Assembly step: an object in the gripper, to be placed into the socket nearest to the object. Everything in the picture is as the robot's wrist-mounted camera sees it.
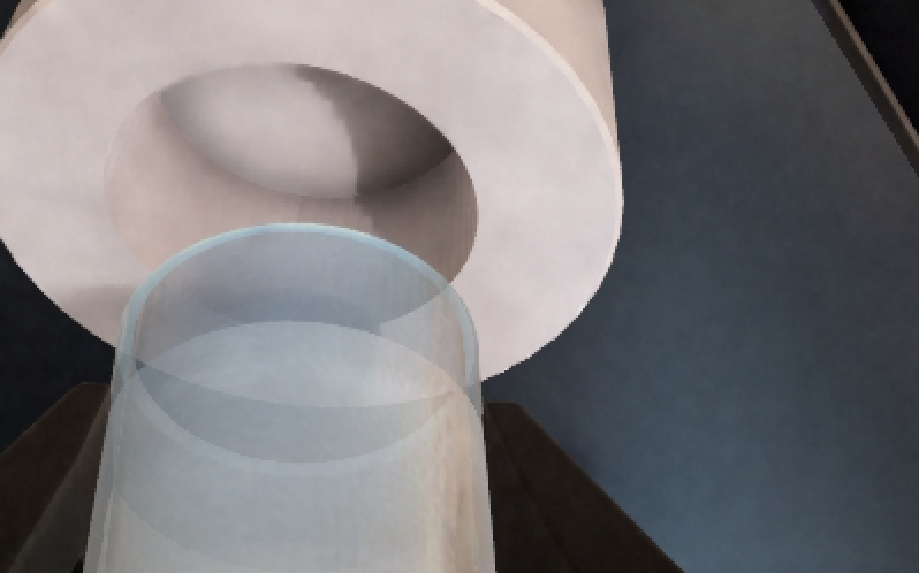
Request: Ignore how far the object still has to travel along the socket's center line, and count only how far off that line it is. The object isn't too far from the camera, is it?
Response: Yes, it is.
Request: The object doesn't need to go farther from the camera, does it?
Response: No, it doesn't.
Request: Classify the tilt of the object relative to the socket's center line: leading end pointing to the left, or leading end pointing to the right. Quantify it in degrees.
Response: 6° left
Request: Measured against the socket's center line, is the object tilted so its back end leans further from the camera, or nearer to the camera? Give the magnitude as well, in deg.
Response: 5° nearer
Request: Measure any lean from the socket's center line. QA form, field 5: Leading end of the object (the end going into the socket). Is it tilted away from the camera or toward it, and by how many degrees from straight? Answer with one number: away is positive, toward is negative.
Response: 5°
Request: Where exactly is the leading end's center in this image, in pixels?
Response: [297, 355]
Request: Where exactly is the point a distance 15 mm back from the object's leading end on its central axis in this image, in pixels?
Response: [293, 485]
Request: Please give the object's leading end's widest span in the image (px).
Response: 361
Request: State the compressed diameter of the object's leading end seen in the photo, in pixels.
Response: 251
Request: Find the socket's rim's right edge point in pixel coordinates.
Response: [474, 243]
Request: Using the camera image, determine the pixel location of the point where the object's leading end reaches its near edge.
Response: [321, 220]
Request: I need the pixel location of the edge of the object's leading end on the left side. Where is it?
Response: [117, 335]
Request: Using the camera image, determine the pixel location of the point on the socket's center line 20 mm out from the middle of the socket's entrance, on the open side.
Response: [256, 368]
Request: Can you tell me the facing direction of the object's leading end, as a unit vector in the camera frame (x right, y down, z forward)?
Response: [0.02, -0.54, 0.84]
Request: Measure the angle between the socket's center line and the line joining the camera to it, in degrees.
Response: 46
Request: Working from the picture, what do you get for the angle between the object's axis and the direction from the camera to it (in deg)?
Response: 48
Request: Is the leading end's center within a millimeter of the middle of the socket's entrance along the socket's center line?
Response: no
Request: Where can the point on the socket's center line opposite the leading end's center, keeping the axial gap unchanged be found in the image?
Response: [270, 301]
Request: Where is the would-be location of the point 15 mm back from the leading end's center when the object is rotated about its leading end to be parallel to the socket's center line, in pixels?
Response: [275, 492]
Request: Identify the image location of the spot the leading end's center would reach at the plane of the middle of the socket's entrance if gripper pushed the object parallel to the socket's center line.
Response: [313, 262]
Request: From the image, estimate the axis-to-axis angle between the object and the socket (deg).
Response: 8
